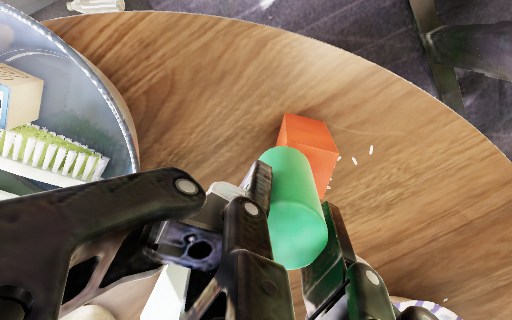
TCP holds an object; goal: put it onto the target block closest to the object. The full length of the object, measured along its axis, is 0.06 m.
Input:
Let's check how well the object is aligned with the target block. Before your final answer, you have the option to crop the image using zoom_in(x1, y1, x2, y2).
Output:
zoom_in(190, 70, 390, 270)
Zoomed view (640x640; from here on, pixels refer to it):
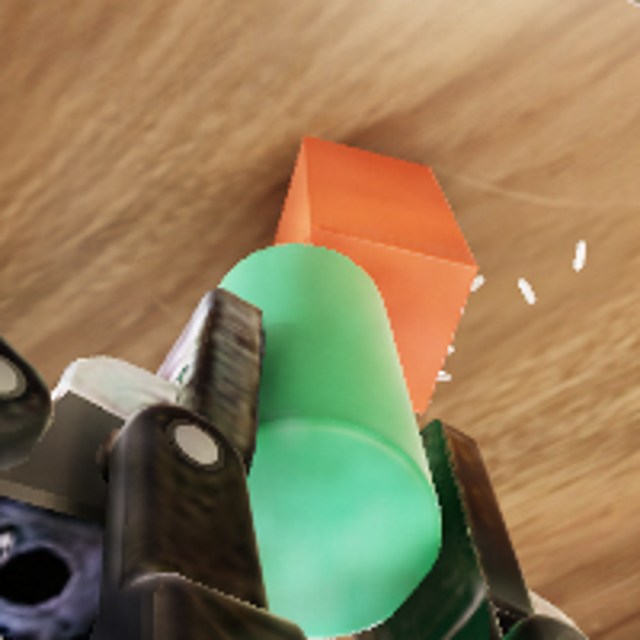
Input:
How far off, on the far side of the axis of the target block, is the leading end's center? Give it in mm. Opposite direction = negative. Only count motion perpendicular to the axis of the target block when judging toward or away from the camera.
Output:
-3.3
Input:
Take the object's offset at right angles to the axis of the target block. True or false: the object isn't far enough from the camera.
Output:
True
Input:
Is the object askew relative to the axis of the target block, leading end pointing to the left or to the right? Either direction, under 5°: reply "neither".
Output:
neither
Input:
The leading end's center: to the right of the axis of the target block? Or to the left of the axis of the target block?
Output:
left
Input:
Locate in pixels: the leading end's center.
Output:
(297, 324)
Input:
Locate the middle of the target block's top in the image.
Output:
(369, 323)
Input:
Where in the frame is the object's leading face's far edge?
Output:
(306, 402)
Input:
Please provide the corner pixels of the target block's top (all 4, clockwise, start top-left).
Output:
(310, 223), (481, 266), (425, 416), (264, 376)
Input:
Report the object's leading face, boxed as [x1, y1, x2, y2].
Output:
[209, 241, 386, 402]
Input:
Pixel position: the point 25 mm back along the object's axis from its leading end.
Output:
(299, 395)
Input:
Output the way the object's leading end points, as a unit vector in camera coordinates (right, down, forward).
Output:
[0.07, -0.37, 0.93]
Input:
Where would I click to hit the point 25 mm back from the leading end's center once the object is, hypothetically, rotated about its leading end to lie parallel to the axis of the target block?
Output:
(299, 397)
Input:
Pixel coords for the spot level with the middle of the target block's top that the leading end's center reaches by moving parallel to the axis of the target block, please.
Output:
(297, 312)
